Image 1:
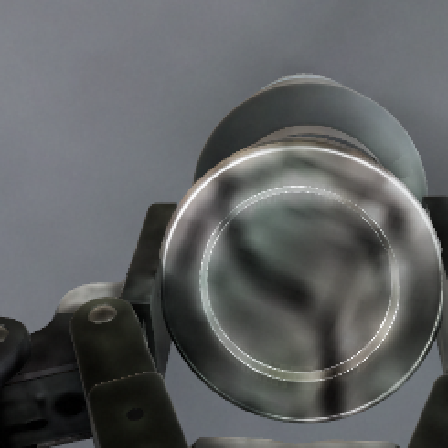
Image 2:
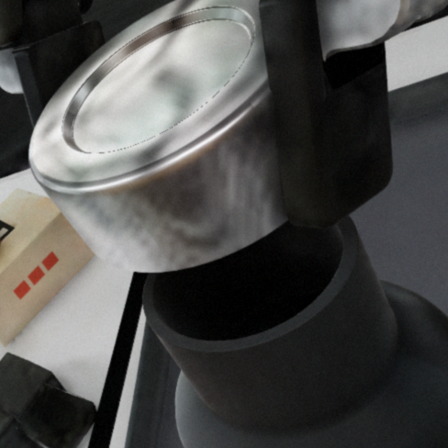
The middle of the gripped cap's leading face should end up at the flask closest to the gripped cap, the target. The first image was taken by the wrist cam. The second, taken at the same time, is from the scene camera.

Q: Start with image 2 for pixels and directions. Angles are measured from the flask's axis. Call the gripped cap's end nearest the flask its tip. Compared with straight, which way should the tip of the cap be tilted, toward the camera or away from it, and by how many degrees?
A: Toward the camera, 2°
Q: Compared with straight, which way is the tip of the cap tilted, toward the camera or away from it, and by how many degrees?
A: Away from the camera, 2°
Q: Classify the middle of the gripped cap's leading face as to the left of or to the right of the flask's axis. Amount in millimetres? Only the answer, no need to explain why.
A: Right, 3.3 mm
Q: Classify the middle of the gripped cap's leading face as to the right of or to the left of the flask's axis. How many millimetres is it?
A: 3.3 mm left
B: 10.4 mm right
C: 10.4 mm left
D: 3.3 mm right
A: D
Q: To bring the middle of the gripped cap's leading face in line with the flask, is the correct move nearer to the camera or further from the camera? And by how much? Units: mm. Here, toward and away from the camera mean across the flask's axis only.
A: Further, 0.5 mm
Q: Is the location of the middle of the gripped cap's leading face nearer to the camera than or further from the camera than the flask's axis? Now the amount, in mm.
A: Nearer, 0.5 mm
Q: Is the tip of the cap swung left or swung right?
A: It's swung right.
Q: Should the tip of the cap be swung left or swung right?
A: It should be swung left.
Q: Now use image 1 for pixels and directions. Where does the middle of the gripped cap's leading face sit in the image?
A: [298, 262]
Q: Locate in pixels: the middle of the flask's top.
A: [309, 227]
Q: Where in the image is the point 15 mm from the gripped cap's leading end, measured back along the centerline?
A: [298, 275]
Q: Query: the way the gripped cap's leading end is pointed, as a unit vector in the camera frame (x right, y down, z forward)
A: [0.15, -0.04, 0.99]
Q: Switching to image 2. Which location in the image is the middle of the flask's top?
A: [240, 266]
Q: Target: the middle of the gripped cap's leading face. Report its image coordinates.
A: [204, 167]
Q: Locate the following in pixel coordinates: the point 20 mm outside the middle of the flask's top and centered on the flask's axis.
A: [204, 202]
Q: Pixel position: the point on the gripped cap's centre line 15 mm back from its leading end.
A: [171, 111]
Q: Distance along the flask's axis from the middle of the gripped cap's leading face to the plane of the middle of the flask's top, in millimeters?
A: 28.1 mm
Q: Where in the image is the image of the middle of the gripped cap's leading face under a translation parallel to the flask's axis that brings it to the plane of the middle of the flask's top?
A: [255, 260]
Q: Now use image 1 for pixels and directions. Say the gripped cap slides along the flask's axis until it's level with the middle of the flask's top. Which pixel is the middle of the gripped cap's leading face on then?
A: [299, 236]
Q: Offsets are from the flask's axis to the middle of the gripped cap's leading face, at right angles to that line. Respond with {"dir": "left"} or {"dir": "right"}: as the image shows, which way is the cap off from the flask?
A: {"dir": "left"}
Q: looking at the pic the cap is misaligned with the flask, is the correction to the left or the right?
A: to the right
